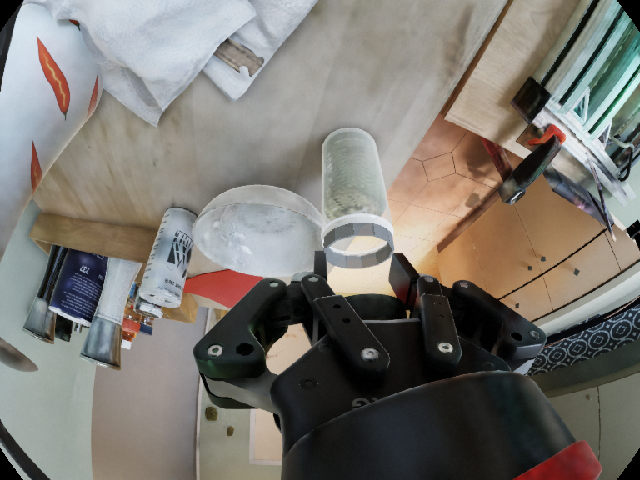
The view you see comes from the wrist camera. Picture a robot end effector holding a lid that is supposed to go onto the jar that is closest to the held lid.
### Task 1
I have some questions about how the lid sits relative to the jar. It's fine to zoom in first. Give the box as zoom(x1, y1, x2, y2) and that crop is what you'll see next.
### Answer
zoom(310, 210, 460, 360)
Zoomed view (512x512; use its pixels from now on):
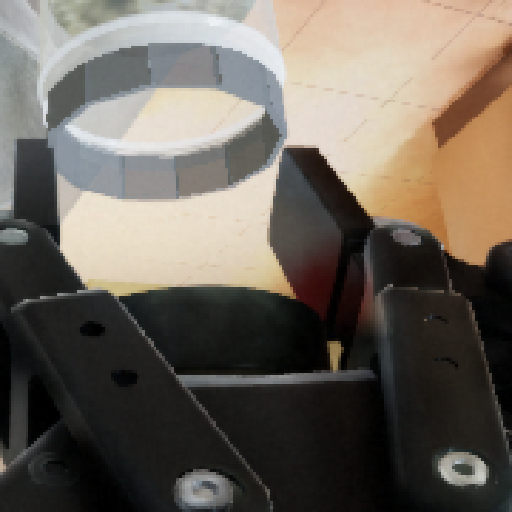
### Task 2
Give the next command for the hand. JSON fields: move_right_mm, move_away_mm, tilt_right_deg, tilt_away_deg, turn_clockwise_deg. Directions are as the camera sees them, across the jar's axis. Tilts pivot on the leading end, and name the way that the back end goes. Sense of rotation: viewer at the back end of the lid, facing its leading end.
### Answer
{"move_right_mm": 0.0, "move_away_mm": -6.4, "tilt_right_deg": -1, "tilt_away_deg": 7, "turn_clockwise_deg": 0}
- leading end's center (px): (180, 352)
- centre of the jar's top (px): (166, 149)
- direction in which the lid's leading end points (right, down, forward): [0.01, -0.77, 0.63]
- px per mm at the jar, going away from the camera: 2.6
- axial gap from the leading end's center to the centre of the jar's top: 36 mm
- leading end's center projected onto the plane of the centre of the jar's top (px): (167, 165)
